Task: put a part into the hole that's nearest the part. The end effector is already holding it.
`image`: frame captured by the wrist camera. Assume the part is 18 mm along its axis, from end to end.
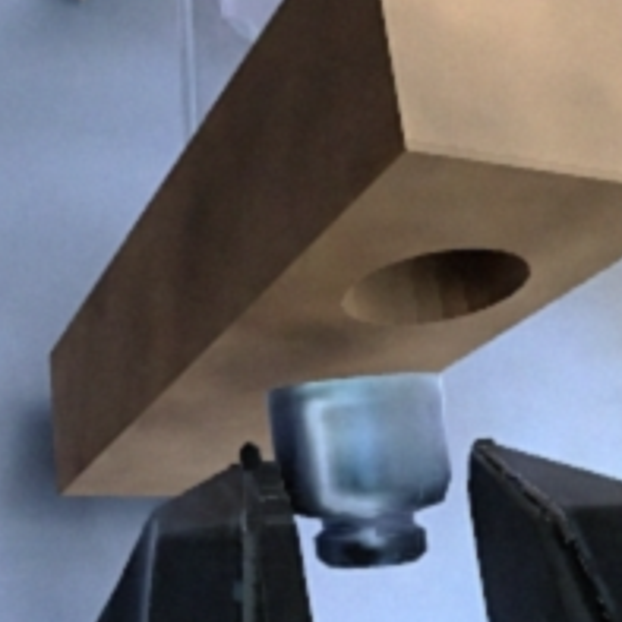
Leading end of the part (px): (352, 383)
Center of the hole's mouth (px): (435, 289)
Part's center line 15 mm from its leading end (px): (368, 531)
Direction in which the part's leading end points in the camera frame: [-0.10, -0.99, 0.02]

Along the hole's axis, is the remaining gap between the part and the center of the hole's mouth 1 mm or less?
No
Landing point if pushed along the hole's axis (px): (343, 319)

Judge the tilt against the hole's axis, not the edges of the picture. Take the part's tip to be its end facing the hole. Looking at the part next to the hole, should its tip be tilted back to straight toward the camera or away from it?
Its tip should be tilted back away from the camera.

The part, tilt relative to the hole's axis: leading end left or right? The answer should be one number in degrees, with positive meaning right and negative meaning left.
2

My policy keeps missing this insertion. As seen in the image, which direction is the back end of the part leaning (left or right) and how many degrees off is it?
Left, 2 degrees

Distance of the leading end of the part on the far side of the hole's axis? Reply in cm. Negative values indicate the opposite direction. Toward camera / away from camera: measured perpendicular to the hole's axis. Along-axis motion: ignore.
0.33
